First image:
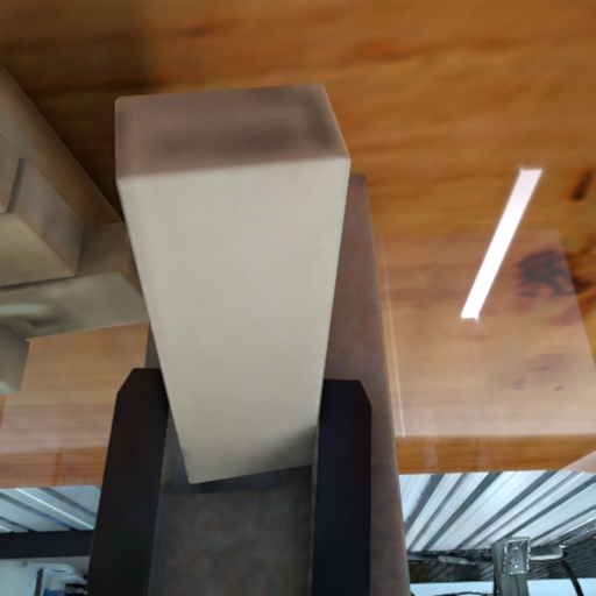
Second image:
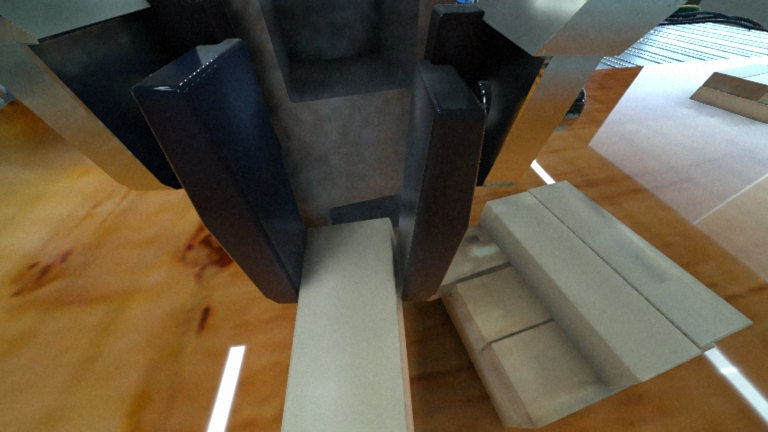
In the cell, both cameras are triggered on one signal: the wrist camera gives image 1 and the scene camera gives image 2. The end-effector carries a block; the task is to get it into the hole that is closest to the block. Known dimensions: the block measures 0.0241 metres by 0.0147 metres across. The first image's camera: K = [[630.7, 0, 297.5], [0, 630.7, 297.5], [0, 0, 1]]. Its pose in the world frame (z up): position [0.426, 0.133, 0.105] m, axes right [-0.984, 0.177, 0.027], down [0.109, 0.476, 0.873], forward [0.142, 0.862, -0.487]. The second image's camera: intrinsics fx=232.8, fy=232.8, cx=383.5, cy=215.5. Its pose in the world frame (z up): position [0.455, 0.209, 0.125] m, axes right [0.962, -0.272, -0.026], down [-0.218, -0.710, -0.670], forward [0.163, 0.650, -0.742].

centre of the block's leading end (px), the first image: (246, 440)
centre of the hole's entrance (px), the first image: (225, 452)
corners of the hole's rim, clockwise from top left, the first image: (169, 420), (284, 410), (286, 487), (164, 496)
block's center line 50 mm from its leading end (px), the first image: (237, 277)
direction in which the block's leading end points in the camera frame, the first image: [-0.04, 0.63, 0.78]
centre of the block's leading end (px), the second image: (354, 233)
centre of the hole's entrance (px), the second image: (368, 218)
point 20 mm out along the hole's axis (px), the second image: (386, 271)
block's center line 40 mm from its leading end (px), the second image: (352, 396)
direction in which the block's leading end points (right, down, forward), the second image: [-0.06, -0.84, 0.53]
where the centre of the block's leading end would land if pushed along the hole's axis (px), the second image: (352, 223)
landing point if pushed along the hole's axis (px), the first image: (251, 446)
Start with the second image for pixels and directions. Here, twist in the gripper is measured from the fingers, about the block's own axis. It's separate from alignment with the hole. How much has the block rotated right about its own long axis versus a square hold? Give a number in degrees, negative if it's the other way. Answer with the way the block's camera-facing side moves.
-10
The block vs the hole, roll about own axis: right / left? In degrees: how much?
left, 10°
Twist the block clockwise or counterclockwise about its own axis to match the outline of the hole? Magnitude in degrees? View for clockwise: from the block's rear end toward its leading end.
clockwise, 10°
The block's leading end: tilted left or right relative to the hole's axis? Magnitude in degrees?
right, 13°
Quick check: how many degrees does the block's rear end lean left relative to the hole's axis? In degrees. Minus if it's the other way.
13
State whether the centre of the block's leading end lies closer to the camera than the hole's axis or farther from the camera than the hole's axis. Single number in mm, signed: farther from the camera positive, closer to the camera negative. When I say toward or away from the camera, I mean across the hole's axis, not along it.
0.4
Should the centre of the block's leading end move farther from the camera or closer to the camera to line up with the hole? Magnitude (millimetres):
closer, 0.4 mm
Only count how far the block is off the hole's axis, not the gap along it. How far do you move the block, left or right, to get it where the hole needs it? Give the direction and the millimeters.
5.7 mm right
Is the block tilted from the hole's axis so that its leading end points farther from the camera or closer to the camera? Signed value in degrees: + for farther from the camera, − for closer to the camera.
-9
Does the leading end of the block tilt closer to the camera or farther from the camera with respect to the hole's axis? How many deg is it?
closer, 9°
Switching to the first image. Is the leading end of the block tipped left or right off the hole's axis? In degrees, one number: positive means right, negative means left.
-12
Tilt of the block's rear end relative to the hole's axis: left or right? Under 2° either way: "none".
right
